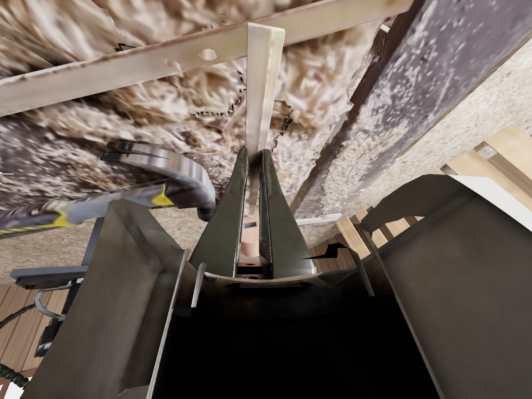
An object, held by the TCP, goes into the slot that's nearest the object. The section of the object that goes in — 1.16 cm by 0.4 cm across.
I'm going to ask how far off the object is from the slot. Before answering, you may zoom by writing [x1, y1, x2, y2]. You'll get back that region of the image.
[200, 160, 300, 260]
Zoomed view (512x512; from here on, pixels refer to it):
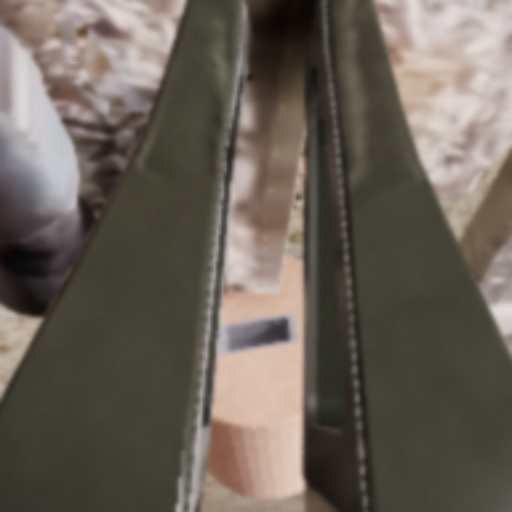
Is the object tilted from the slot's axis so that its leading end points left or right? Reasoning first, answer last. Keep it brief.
Leading end at (253, 285)
50 mm back along its center line: (267, 125)
If it were straight, that would be at (235, 140)
The difference has a component of 33.5 px right
At about 6.41 px/mm, that's 33.5 / 6.41 = 5.2 mm
Its rear end leans asin(5.2 / 50) = 6° that way, so its leading end points left
So: left
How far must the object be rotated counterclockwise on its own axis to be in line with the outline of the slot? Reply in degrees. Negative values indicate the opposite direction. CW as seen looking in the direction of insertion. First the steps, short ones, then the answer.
Across its leading end, its midline runs from (226, 284) to (279, 287)
Matched to the slot, that would run from (226, 288) to (279, 282)
So it's rolled about 12° clockwise
So: +12
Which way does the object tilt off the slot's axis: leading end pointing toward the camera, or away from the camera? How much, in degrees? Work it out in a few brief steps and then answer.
If it were straight, the object would be seen about 27° from end-on
It's seen about 30° from end-on
Its rear end leans 30 - 27 = 3° away from the camera, so its leading end points toward the camera
So: toward, 3°
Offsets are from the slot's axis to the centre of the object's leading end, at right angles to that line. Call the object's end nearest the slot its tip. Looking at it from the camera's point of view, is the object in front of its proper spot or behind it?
behind
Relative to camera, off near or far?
Far
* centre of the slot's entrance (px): (257, 333)
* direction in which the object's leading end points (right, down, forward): [-0.12, 0.58, 0.81]
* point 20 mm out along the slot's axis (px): (252, 288)
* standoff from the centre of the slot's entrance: 2.3 mm
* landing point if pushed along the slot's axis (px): (253, 290)
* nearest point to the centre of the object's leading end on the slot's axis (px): (257, 329)
